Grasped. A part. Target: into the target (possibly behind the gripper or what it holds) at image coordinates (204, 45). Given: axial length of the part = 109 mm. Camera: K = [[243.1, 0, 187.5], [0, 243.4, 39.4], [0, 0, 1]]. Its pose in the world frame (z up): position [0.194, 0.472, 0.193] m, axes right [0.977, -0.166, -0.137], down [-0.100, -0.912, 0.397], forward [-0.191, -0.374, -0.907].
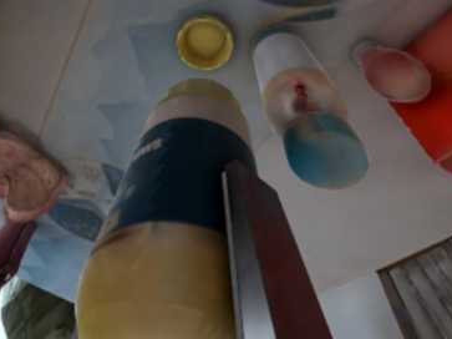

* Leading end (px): (199, 112)
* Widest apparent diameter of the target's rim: 52 px
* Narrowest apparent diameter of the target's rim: 47 px
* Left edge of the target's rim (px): (178, 41)
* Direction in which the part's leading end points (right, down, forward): [0.12, -0.35, 0.93]
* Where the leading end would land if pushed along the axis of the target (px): (209, 45)
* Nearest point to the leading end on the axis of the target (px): (191, 111)
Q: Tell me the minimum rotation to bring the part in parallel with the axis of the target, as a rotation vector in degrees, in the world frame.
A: [3, -2, 0]
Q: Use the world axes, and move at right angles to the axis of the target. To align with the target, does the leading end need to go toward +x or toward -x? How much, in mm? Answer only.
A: -x, 5.5 mm
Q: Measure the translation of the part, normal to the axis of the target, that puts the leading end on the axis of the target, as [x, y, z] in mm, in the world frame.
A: [-5.5, 1.1, 0.0]
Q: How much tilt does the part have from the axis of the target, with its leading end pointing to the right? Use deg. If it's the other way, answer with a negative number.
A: -1
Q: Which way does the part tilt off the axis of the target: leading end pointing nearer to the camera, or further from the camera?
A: Further
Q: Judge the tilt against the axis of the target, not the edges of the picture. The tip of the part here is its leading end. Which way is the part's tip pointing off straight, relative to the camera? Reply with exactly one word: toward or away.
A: away
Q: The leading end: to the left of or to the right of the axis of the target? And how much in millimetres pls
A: Right, 5.6 mm
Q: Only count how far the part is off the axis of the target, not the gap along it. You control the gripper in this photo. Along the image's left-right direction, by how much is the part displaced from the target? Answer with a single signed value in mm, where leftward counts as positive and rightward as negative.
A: -5.6 mm
